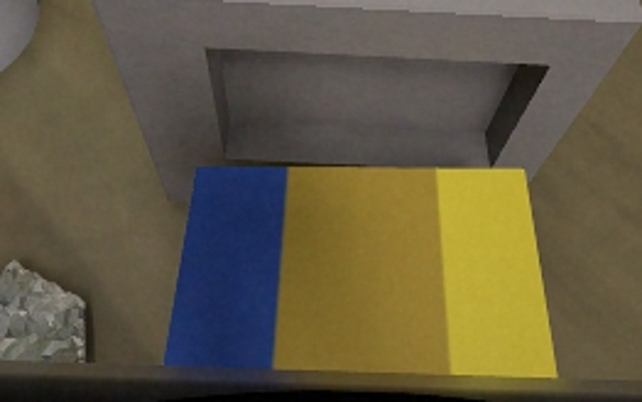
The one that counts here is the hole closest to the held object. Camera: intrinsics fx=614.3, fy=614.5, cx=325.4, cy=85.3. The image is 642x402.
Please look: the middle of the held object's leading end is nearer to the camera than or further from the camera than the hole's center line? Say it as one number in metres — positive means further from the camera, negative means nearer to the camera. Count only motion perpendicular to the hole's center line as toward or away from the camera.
0.0211

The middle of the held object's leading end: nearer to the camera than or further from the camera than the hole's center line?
Further

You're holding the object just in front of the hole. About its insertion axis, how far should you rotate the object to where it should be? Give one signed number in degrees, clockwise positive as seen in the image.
+6°

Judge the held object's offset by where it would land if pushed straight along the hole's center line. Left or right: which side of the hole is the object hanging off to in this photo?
left

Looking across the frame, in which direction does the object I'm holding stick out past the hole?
To the left.
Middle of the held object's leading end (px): (358, 209)
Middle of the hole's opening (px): (367, 118)
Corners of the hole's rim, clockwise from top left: (204, 47), (551, 65), (490, 171), (224, 158)
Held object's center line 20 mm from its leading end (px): (358, 278)
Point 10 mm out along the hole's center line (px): (367, 149)
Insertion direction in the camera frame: [0.03, -0.82, 0.58]
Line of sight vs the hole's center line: 58 deg
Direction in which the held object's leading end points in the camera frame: [0.04, -0.83, 0.56]
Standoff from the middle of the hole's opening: 0.0183 m
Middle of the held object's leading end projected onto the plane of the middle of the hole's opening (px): (358, 154)
